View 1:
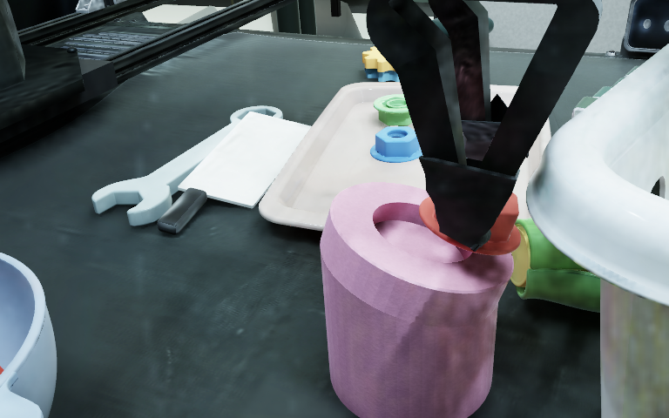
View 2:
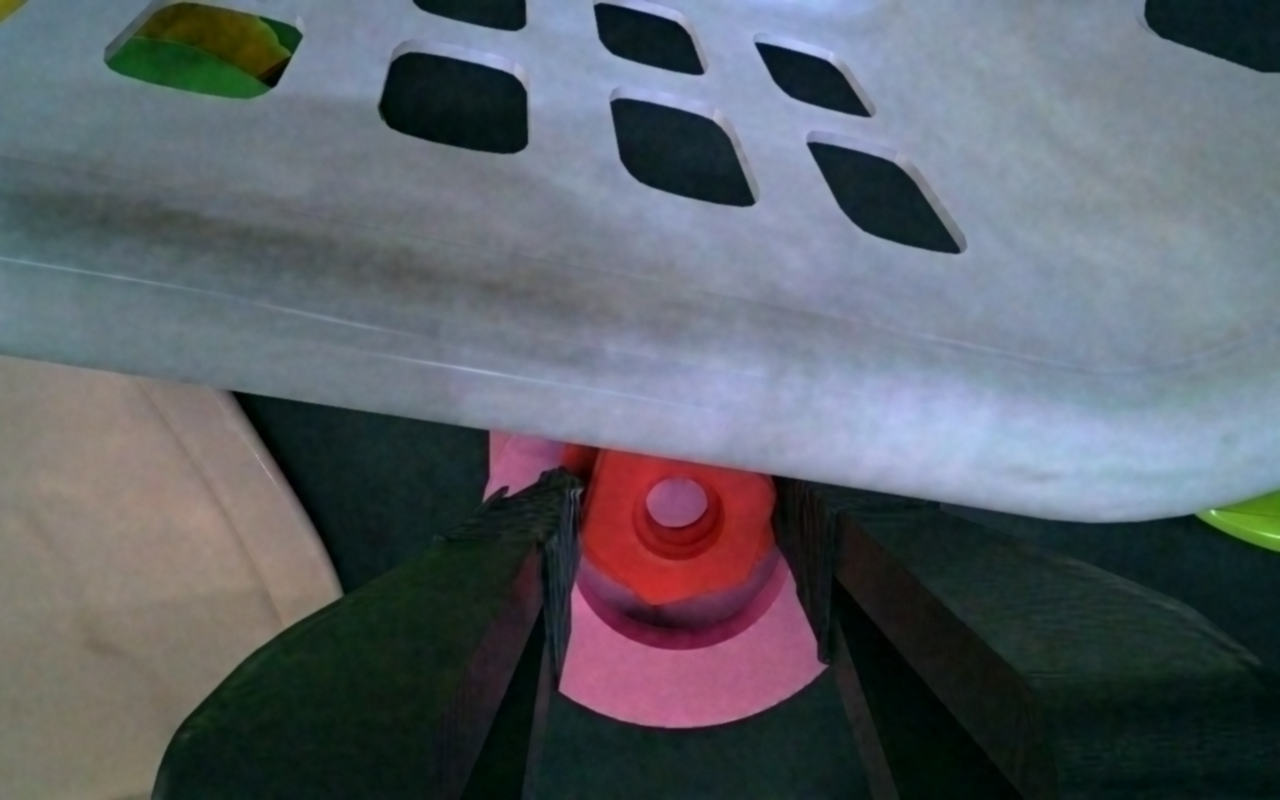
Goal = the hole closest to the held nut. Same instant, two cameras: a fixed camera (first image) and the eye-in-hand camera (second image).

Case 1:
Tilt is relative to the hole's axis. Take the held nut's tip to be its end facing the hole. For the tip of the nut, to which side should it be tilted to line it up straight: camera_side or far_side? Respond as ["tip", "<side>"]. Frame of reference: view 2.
["tip", "far_side"]
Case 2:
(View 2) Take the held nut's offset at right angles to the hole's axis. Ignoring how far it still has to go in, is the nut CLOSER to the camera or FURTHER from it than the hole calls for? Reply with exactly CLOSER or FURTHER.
CLOSER
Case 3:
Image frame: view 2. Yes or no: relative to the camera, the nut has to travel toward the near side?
No
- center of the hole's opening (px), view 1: (422, 230)
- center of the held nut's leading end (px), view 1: (468, 225)
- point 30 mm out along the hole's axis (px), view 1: (453, 152)
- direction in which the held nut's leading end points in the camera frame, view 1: [-0.23, 0.85, 0.48]
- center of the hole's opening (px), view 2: (680, 548)
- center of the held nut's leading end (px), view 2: (674, 485)
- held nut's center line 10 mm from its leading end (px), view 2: (677, 510)
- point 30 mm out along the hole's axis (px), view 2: (690, 634)
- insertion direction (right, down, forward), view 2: [-0.01, -0.24, 0.97]
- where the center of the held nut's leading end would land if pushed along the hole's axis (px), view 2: (672, 469)
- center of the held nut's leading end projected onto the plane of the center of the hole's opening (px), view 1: (459, 246)
